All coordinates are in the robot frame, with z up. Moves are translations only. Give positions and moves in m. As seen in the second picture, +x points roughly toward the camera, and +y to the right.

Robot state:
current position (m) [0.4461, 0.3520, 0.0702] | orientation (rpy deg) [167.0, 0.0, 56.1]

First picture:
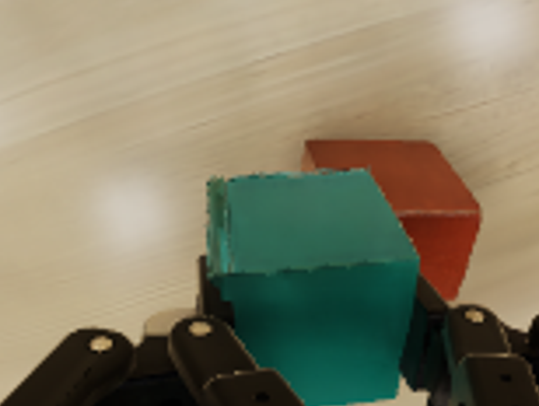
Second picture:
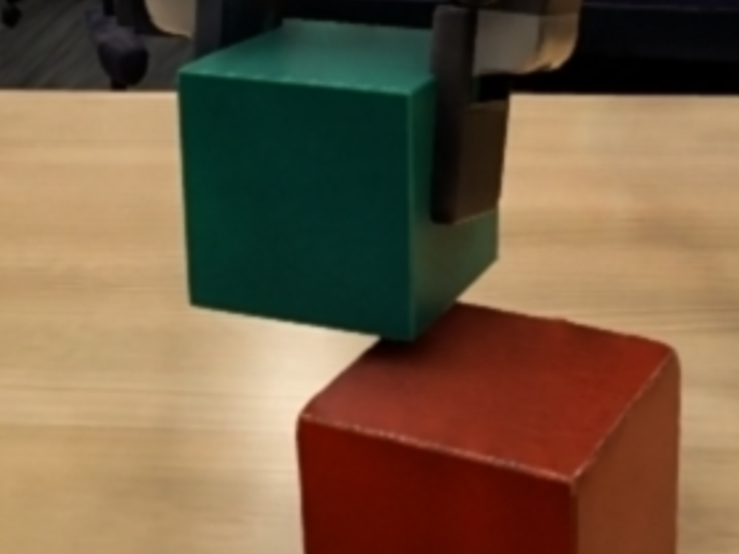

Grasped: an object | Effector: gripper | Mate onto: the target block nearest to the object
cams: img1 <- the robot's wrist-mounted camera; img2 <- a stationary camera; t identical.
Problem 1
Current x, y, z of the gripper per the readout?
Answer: [0.4461, 0.3520, 0.0702]

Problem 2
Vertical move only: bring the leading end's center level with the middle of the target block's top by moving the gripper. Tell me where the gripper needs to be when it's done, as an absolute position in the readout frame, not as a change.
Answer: [0.4461, 0.3520, 0.0671]
